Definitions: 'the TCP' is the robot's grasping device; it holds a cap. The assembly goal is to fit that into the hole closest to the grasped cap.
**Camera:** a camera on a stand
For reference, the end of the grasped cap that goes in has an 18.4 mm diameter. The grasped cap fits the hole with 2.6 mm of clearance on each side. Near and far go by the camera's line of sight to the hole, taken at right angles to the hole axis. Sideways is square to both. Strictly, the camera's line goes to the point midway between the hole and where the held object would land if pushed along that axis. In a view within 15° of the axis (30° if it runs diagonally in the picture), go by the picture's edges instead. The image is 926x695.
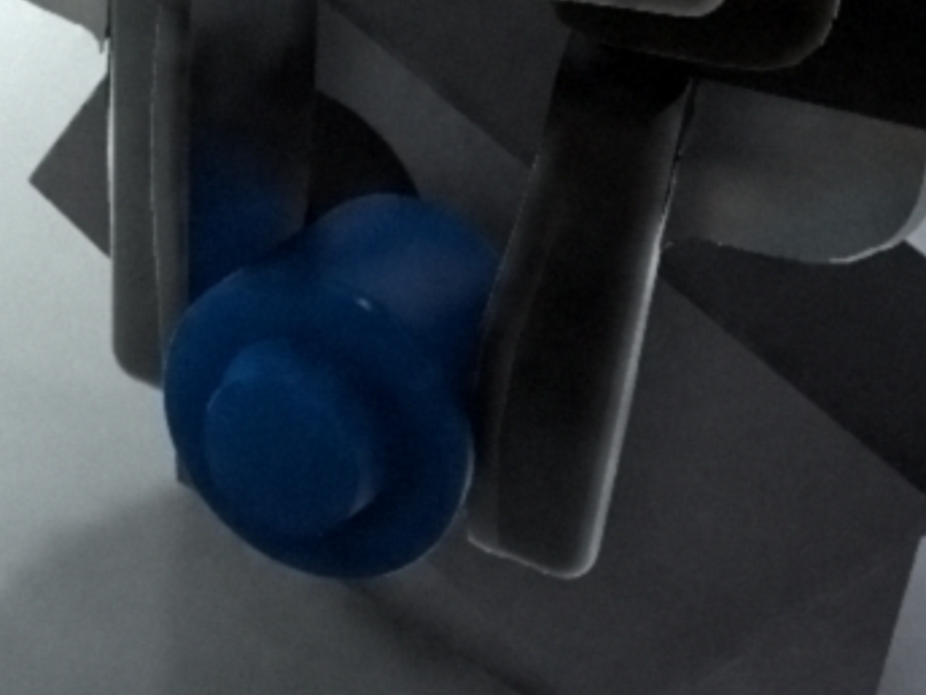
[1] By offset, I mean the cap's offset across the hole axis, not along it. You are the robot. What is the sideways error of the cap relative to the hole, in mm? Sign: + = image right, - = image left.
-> +11.1 mm

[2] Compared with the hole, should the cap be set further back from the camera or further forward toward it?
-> Further back

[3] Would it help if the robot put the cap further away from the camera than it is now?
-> Yes

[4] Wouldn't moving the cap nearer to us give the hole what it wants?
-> No

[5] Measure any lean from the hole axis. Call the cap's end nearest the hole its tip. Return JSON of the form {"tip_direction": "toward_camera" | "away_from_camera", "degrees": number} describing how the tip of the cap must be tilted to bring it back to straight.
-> {"tip_direction": "toward_camera", "degrees": 13}

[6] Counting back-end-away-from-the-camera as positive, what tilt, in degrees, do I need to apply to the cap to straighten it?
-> 13 degrees

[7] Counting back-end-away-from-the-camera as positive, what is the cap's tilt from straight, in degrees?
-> -13 degrees
